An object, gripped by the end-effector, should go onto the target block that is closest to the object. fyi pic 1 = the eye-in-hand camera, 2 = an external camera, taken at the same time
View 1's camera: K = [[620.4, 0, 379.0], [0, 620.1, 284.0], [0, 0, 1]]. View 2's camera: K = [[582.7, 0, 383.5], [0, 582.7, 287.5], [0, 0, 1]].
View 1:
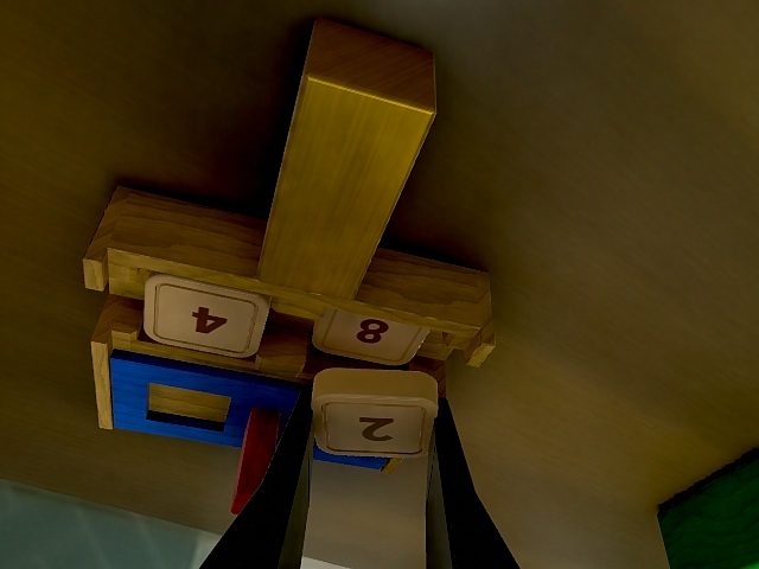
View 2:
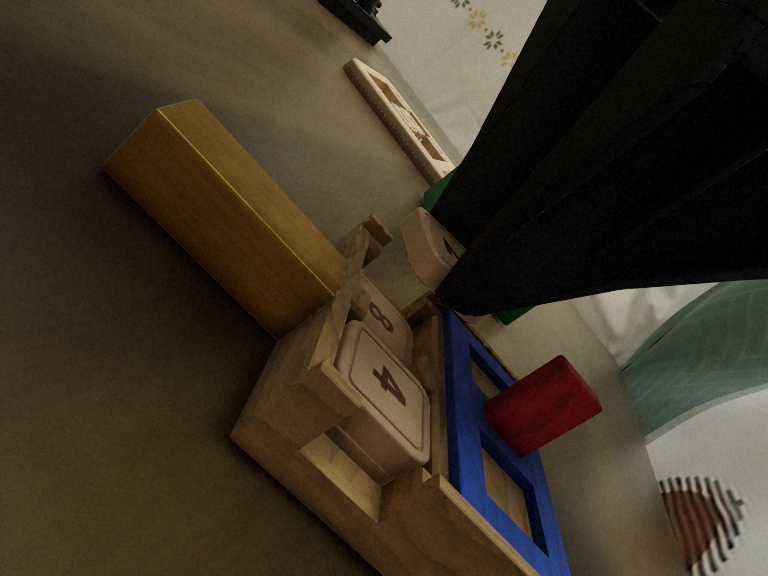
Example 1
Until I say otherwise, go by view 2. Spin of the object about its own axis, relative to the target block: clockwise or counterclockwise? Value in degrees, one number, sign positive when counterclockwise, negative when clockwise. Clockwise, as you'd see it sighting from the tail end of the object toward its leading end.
16
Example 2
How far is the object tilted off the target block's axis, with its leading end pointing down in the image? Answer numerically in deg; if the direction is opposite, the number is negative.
1
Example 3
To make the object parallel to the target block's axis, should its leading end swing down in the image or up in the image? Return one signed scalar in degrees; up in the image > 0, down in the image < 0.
1
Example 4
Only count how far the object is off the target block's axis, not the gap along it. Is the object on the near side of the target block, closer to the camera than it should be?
No
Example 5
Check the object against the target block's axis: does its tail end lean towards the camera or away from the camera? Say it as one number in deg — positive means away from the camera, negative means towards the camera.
-1
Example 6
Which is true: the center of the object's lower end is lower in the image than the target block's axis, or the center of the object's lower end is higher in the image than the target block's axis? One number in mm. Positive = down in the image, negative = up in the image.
-0.7
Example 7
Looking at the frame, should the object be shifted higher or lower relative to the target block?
Lower
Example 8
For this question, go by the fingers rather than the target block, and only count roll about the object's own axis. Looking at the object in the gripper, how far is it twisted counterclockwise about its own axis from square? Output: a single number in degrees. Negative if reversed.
2
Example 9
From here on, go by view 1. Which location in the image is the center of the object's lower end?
(375, 401)
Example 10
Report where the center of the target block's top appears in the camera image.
(372, 332)
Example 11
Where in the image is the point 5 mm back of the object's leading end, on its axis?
(374, 420)
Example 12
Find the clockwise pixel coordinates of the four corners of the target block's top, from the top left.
(331, 287), (443, 312), (406, 369), (307, 350)
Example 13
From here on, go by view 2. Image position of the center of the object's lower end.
(436, 273)
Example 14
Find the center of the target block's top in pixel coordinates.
(381, 317)
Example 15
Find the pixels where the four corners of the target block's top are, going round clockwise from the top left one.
(354, 262), (414, 329), (412, 378), (340, 303)
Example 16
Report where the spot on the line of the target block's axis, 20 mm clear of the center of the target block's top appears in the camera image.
(437, 276)
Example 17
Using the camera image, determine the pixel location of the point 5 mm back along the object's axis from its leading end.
(450, 262)
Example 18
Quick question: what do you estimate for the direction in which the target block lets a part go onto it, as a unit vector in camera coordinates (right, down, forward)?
[-0.76, 0.58, 0.31]
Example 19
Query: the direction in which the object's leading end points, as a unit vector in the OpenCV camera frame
[-0.73, 0.59, 0.34]
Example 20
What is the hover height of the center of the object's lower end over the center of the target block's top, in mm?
19.8 mm
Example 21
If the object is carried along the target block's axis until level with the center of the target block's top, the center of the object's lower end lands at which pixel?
(381, 314)
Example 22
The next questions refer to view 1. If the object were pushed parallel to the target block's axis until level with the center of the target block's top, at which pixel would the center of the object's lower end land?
(378, 333)
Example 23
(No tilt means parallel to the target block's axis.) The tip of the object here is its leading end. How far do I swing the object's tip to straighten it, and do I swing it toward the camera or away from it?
2°, toward the camera
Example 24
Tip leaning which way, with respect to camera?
Away from the camera.
